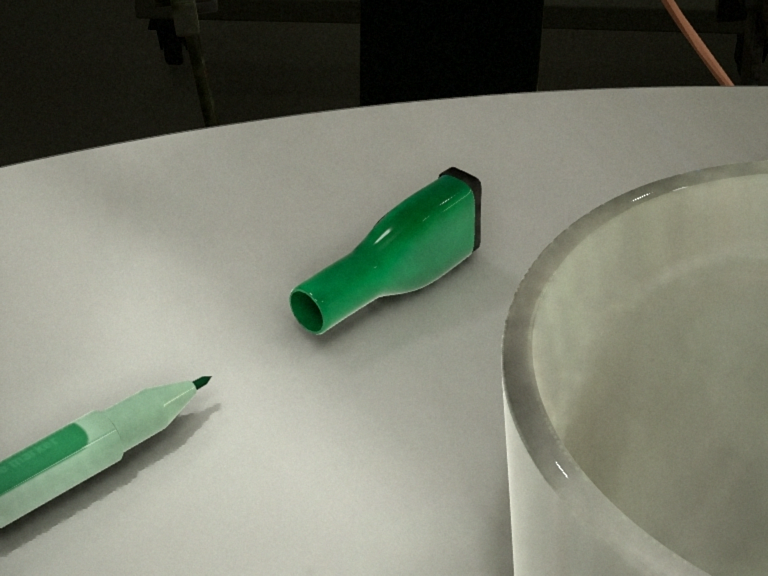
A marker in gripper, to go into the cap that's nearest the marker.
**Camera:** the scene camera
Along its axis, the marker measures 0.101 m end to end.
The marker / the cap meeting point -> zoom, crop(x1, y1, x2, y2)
crop(60, 190, 380, 510)
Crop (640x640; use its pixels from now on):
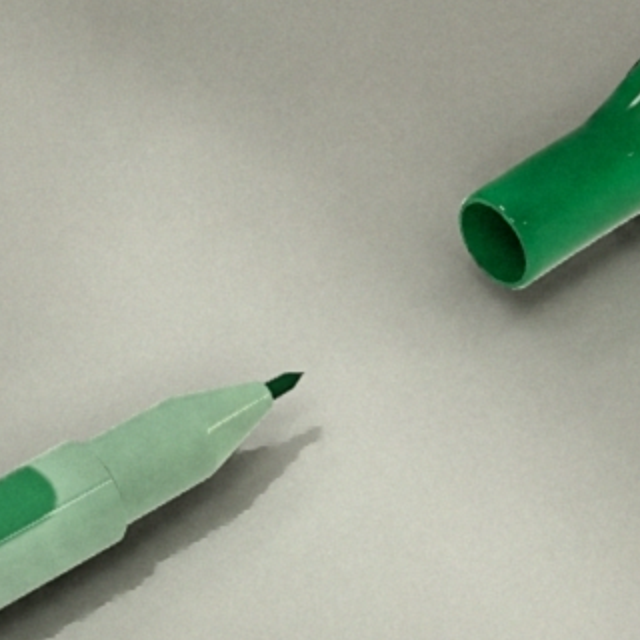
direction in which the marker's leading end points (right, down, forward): [0.72, -0.40, 0.57]
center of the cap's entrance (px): [493, 242]
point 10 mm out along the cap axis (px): [419, 291]
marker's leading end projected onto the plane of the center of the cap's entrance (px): [493, 248]
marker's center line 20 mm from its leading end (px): [135, 466]
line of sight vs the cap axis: 58 deg
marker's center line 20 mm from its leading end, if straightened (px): [142, 478]
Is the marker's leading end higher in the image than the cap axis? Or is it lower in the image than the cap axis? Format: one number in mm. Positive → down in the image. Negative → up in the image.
0
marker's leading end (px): [305, 371]
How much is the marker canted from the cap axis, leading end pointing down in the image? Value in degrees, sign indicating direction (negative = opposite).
4
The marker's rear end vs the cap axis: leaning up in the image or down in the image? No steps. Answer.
up
